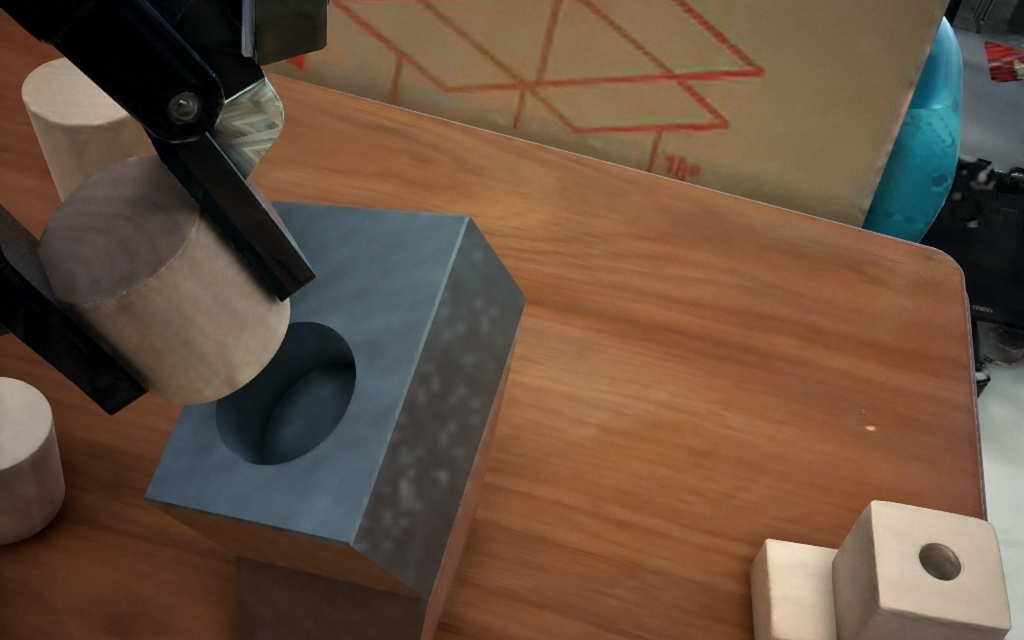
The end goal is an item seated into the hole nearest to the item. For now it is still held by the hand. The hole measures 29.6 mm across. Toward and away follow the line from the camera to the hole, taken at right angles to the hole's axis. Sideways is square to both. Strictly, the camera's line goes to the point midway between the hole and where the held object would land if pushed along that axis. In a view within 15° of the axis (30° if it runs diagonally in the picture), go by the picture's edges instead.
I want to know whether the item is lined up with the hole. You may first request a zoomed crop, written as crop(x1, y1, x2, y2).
crop(70, 80, 540, 550)
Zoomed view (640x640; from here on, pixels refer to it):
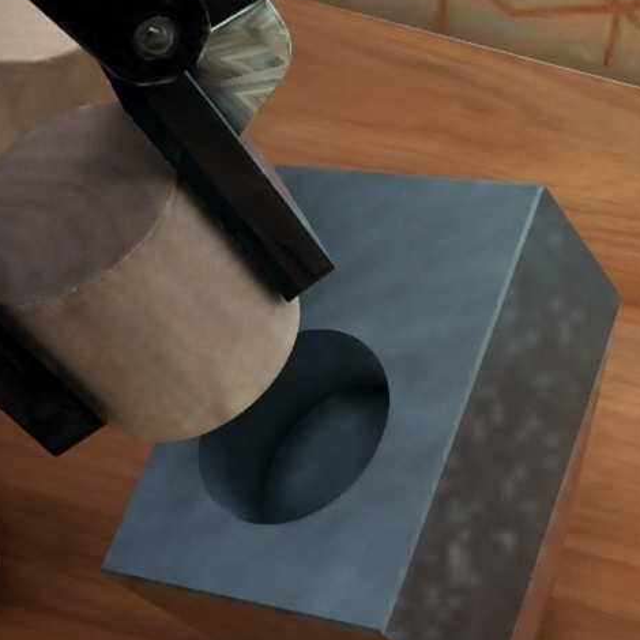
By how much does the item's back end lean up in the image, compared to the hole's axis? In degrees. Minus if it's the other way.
5
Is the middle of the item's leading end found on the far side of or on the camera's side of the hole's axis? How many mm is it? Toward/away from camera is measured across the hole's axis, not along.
0 mm
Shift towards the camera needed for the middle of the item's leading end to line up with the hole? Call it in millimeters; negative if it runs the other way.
0
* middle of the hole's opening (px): (292, 424)
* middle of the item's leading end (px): (197, 344)
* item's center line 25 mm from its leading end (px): (87, 227)
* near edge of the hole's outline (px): (357, 479)
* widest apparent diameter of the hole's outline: 218 px
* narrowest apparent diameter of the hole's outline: 163 px
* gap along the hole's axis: 24 mm
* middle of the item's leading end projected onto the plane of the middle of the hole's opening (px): (290, 423)
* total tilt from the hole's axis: 5°
